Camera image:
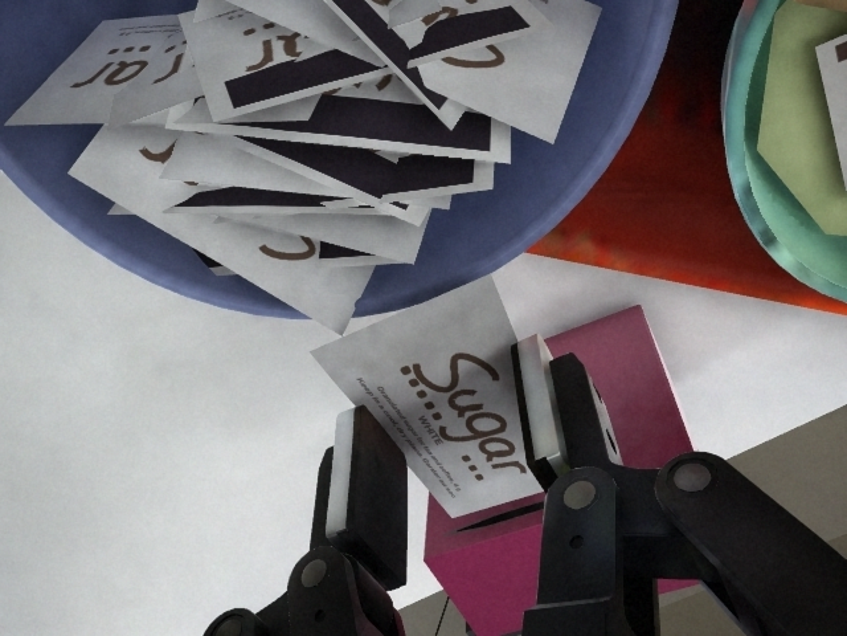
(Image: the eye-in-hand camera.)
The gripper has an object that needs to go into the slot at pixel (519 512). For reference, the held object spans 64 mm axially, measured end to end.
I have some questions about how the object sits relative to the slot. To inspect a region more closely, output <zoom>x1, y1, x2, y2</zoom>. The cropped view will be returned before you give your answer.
<zoom>340, 226, 750, 636</zoom>
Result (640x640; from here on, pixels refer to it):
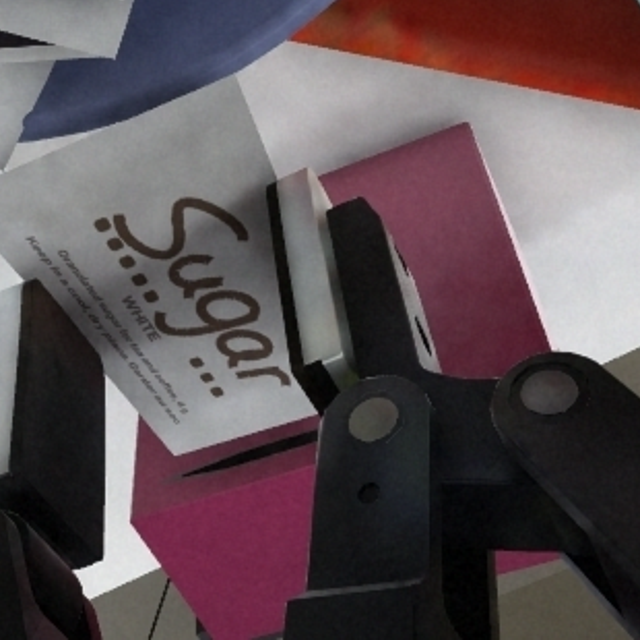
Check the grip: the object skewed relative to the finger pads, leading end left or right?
Left
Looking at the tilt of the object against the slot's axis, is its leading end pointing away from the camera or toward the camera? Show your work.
If it were straight, the object would be seen about 49° from end-on
It's seen about 43° from end-on
Its rear end leans 49 - 43 = 6° toward the camera, so its leading end points away from the camera
Final answer: Away
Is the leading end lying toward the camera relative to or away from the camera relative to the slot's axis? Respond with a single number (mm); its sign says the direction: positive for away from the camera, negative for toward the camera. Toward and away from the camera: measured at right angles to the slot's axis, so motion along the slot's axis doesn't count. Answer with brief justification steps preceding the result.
Leading end at [268, 428], slot at [279, 446]
Gap along the axis ≈ 10.8 mm
Pushed straight in, it lands at [294, 471]
Its miss has a component of 29.0 px toward the camera
Scale that way ≈ 4.24 px/mm
Offset = 29.0 / 4.24 = 6.8 mm
Final answer: -6.8
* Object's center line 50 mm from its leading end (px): [134, 210]
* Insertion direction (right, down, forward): [0.45, 0.78, 0.44]
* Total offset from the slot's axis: 6.8 mm
